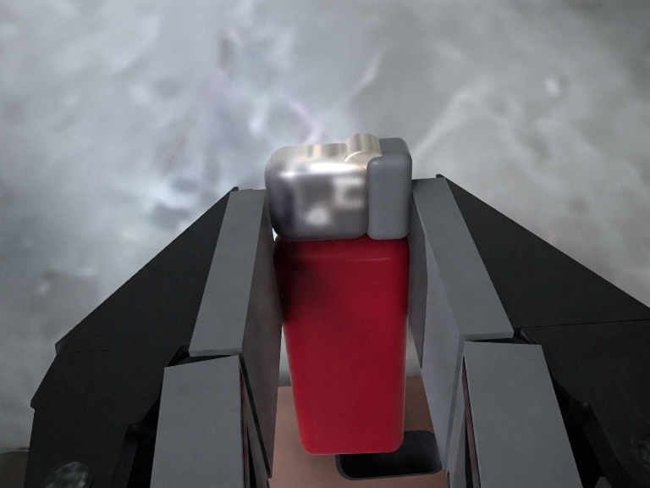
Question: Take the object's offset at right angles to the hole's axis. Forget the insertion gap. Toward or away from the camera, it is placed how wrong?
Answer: Too much toward the camera
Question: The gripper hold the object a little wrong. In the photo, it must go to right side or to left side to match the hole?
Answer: Right side
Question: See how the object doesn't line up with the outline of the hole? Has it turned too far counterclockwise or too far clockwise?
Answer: clockwise
